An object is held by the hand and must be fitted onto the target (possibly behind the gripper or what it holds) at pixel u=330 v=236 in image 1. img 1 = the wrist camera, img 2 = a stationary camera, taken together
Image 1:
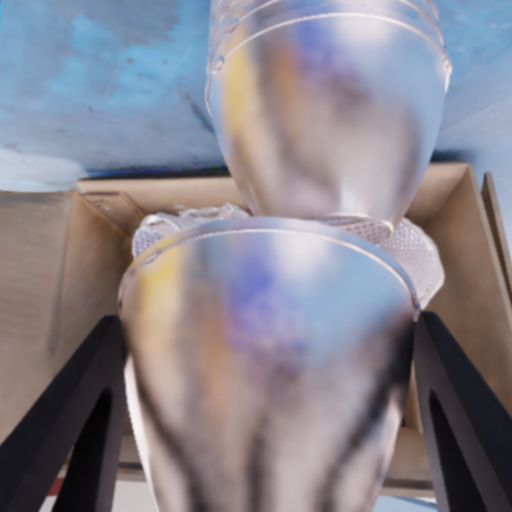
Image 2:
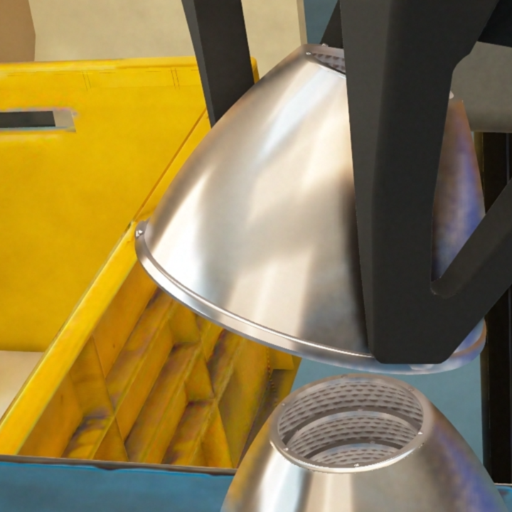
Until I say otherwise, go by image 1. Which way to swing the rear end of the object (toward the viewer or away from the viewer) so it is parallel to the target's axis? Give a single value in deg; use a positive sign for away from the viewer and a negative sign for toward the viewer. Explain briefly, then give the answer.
If it were straight, the object would be seen about 82° from end-on
It's seen about 59° from end-on
Its rear end leans 82 - 59 = 23° toward the viewer, so its leading end points away from the viewer
So: 23

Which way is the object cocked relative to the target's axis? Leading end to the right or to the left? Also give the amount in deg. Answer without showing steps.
1° left
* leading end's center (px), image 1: (265, 316)
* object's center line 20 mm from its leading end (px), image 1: (263, 399)
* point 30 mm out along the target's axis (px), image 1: (337, 357)
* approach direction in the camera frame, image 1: [0.02, -0.92, 0.40]
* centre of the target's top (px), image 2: (350, 418)
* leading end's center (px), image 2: (314, 286)
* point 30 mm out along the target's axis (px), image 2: (338, 284)
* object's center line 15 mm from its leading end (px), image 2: (335, 217)
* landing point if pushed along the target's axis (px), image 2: (323, 374)
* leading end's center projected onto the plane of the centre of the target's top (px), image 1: (265, 236)

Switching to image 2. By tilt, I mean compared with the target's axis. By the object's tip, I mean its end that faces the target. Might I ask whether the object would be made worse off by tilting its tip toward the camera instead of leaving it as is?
Yes

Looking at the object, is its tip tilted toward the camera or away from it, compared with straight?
toward

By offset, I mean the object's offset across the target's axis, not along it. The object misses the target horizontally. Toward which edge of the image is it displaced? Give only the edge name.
left

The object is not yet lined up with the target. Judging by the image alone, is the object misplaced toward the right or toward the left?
Toward the left
